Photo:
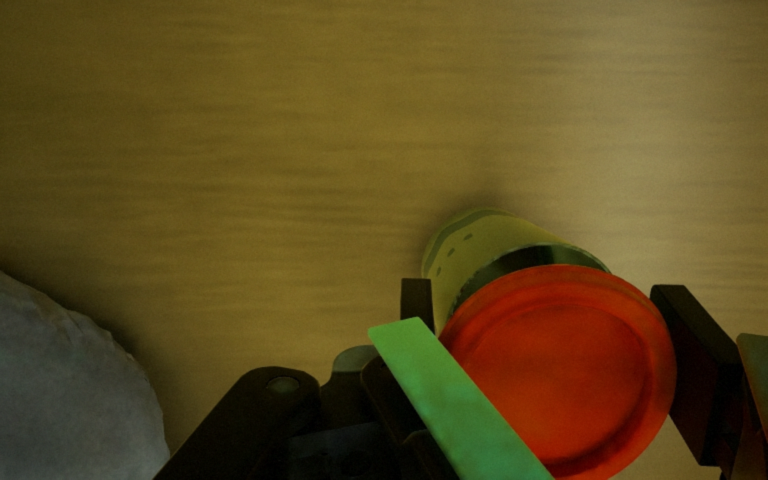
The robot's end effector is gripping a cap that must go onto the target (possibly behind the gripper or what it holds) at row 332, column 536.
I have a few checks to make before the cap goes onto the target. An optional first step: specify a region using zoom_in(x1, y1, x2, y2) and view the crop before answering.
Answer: zoom_in(370, 90, 760, 480)
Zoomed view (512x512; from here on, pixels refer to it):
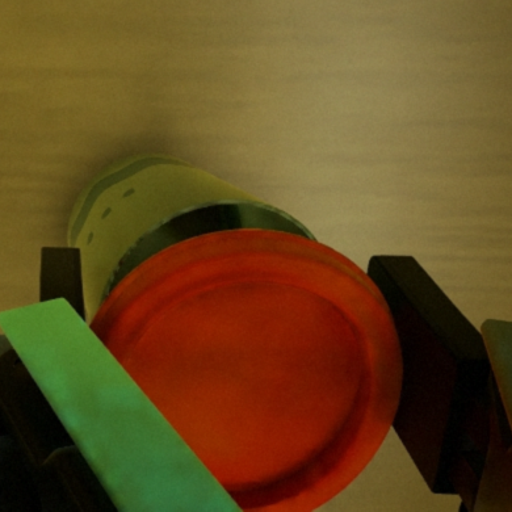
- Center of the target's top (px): (217, 318)
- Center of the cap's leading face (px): (235, 377)
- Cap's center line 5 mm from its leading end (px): (241, 393)
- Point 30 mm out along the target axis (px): (271, 393)
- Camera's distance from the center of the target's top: 18.1 cm
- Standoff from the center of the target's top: 2.15 cm
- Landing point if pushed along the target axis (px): (201, 325)

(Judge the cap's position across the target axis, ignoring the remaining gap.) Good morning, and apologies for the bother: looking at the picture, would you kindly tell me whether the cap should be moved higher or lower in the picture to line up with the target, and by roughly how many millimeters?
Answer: Higher, by 1.3 mm

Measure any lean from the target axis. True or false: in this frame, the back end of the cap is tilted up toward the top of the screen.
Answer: False

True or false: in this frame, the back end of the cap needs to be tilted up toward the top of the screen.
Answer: True

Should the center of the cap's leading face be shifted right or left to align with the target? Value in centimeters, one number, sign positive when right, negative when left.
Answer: +0.31

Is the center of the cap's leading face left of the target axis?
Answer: Yes
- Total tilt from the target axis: 6°
